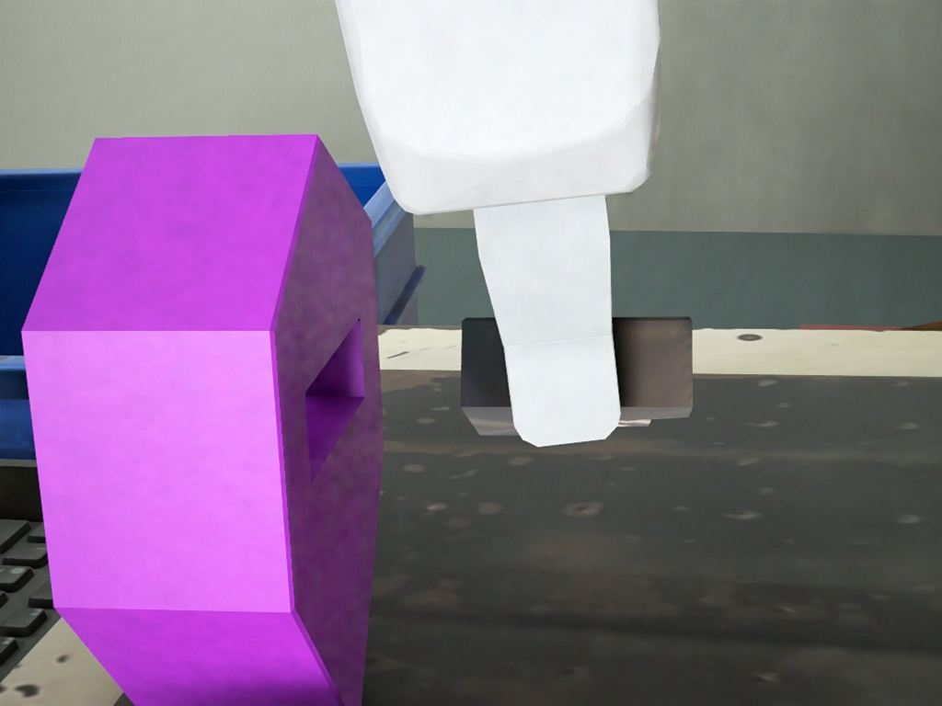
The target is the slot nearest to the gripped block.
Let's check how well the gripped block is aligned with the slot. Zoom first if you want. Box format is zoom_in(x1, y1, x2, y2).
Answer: zoom_in(180, 146, 740, 706)
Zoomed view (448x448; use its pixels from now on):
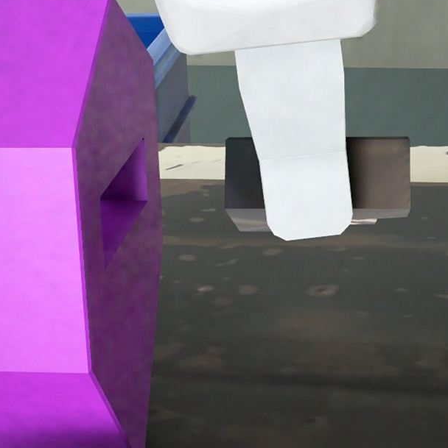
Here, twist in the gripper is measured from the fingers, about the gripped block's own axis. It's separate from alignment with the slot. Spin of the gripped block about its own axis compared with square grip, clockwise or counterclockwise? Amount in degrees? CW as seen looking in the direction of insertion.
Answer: 20° clockwise
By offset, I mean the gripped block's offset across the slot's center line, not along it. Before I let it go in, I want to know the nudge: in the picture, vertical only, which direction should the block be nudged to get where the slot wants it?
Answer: Down
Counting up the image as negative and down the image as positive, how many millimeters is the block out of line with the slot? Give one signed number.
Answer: -2.9 mm
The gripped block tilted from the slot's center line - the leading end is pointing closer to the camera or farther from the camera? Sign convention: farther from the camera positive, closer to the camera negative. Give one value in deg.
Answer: -3
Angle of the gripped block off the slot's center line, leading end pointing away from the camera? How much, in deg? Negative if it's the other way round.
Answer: -3
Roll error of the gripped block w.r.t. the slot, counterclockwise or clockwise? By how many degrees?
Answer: 25° clockwise
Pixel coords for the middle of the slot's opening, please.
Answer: (125, 199)
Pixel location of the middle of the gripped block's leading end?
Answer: (233, 187)
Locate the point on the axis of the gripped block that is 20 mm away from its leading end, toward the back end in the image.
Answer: (317, 187)
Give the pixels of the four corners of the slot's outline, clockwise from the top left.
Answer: (144, 136), (147, 200), (104, 270), (99, 197)
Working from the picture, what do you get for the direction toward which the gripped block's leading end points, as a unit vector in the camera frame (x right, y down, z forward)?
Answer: [-1.00, 0.00, 0.08]
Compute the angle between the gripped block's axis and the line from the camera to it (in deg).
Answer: 86
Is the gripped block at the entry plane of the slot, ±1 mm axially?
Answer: No
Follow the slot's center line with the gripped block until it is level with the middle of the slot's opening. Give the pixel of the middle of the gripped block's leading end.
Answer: (126, 186)
